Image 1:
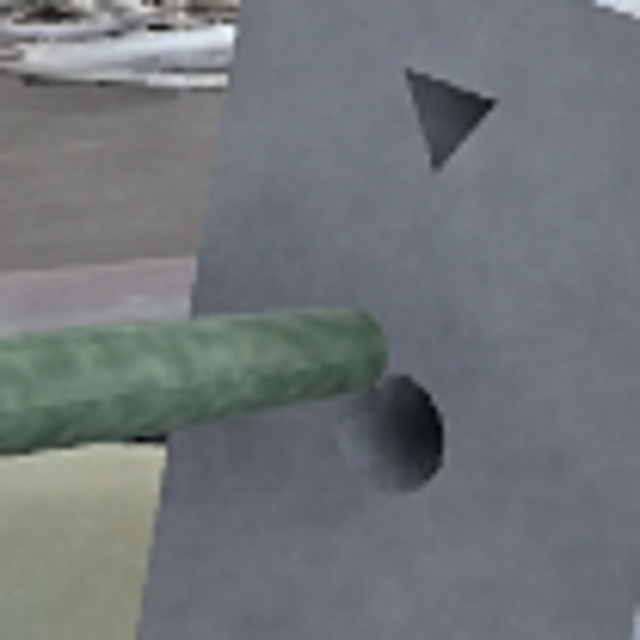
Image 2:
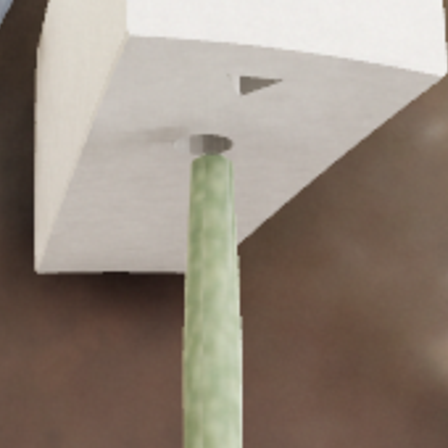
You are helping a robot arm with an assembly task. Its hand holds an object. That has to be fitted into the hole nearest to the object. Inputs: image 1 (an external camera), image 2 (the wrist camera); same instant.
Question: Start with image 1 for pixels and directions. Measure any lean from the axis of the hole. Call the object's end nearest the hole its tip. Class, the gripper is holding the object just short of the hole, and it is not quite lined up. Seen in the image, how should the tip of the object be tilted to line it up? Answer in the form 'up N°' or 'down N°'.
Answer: up 7°
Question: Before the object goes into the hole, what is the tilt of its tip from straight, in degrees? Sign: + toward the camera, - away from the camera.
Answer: -2°
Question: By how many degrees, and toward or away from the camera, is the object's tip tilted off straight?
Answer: 2 degrees, away from the camera.
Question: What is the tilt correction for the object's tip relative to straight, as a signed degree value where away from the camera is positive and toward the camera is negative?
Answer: -2°
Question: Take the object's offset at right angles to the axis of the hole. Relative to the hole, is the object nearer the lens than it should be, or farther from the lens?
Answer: Nearer
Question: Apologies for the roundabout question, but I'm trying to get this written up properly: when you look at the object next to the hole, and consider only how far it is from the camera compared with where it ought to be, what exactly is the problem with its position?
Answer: It's too close to the camera
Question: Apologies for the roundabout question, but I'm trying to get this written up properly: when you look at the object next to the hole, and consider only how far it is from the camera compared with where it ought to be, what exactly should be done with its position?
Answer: Move it farther from the camera
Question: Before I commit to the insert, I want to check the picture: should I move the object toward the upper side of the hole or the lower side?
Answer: Move it toward the lower side in the picture.
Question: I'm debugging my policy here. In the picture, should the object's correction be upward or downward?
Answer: Downward
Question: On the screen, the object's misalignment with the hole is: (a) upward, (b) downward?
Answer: (a) upward
